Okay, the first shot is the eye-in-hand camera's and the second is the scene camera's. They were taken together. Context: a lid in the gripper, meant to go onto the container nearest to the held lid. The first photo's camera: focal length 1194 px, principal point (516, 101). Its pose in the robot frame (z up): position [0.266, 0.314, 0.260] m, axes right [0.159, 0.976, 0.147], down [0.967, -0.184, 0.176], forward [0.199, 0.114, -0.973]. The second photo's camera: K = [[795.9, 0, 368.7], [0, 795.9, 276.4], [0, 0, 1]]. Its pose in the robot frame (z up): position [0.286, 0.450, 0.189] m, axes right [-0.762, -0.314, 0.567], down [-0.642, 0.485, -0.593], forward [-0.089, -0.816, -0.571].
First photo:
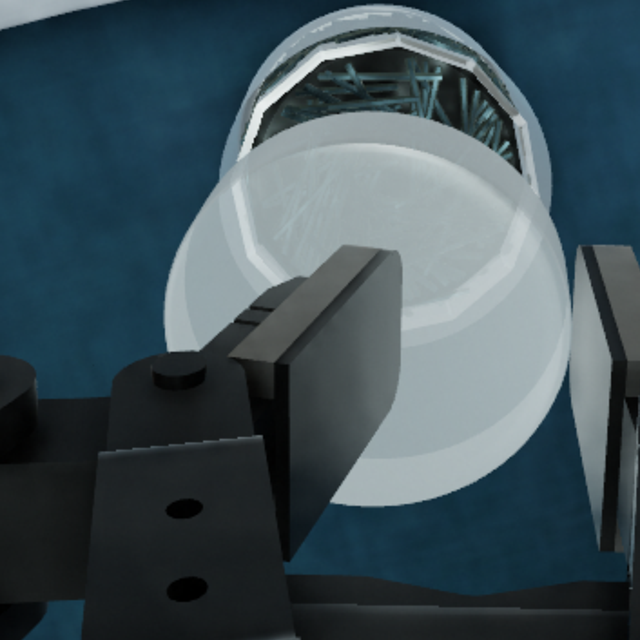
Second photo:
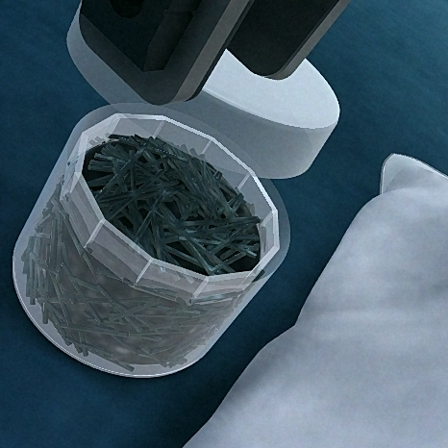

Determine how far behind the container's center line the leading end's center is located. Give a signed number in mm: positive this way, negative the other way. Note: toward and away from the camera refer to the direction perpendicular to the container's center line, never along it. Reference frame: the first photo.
+9.8
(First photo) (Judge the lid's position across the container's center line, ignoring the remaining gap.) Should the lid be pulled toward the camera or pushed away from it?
pulled
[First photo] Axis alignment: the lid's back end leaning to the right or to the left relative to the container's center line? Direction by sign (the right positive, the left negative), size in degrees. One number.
-8
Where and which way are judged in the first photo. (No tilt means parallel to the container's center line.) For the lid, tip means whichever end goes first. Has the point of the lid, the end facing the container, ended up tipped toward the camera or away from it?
Toward the camera
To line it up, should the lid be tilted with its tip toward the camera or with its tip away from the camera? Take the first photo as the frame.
Tilt it 6° with its tip away from the camera.
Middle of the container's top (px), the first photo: (388, 189)
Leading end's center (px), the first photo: (376, 293)
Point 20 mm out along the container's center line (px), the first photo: (394, 225)
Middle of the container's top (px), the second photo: (184, 192)
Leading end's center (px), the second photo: (198, 94)
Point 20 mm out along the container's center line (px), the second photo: (227, 128)
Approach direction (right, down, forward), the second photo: [-0.57, 0.59, 0.57]
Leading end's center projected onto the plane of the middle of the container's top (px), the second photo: (160, 157)
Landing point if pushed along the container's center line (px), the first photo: (372, 253)
